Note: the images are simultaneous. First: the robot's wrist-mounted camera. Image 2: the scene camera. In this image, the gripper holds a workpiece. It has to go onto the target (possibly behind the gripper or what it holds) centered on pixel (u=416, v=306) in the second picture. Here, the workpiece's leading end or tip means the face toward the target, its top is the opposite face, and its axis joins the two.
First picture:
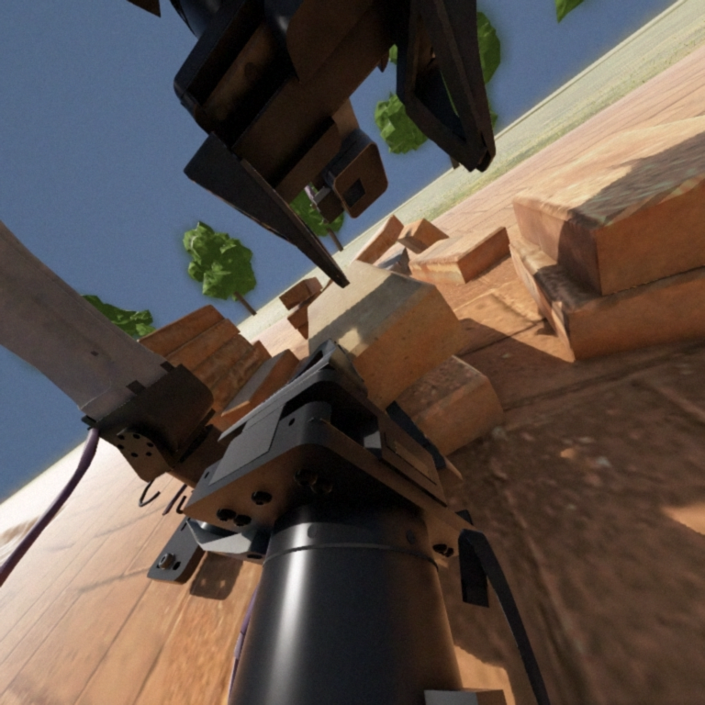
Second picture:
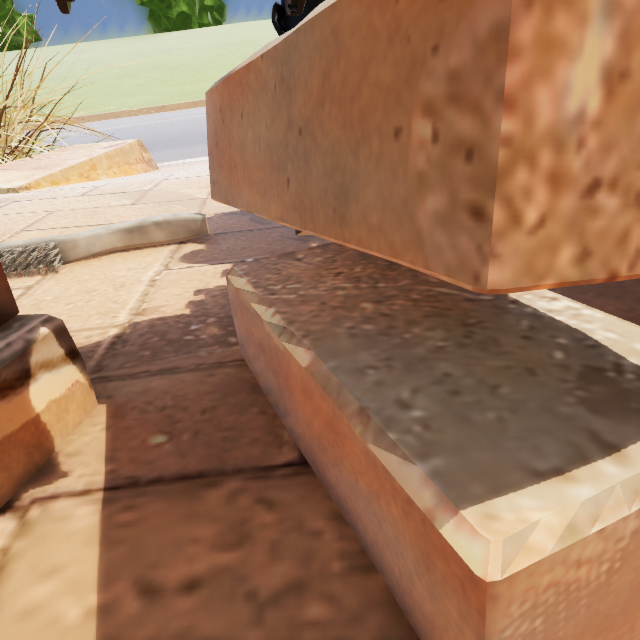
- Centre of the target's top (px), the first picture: (387, 357)
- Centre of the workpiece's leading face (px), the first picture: (372, 334)
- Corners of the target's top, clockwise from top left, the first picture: (344, 349), (394, 315), (483, 375), (373, 444)
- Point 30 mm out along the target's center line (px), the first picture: (373, 337)
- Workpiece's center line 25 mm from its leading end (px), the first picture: (357, 318)
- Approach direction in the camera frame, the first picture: [0.55, 0.74, 0.39]
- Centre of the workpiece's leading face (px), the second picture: (412, 214)
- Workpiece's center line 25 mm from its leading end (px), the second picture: (415, 134)
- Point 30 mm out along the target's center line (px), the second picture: (413, 224)
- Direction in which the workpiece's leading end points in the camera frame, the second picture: [0.01, 0.96, 0.29]
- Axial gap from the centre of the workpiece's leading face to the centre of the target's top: 3.34 cm
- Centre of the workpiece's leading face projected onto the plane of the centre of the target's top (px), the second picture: (415, 307)
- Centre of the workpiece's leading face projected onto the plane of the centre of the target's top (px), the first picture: (387, 356)
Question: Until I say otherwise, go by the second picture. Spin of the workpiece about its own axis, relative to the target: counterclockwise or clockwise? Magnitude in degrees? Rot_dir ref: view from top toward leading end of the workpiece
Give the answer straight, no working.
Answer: 1° clockwise
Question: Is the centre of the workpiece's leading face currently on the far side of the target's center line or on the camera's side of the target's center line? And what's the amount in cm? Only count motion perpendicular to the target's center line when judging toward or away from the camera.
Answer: 0.08 cm to the camera's side
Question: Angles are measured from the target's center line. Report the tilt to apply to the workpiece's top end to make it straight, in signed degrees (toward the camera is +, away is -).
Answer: +9°
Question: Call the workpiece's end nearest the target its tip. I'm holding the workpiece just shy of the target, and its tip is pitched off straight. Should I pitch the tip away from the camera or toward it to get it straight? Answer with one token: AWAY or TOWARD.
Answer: AWAY
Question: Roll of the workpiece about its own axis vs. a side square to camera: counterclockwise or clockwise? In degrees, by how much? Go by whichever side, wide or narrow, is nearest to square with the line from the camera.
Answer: 31° counterclockwise
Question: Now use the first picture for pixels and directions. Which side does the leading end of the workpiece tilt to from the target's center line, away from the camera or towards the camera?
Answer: Away
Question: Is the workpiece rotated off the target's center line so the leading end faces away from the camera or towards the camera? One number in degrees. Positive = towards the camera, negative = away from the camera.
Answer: -5
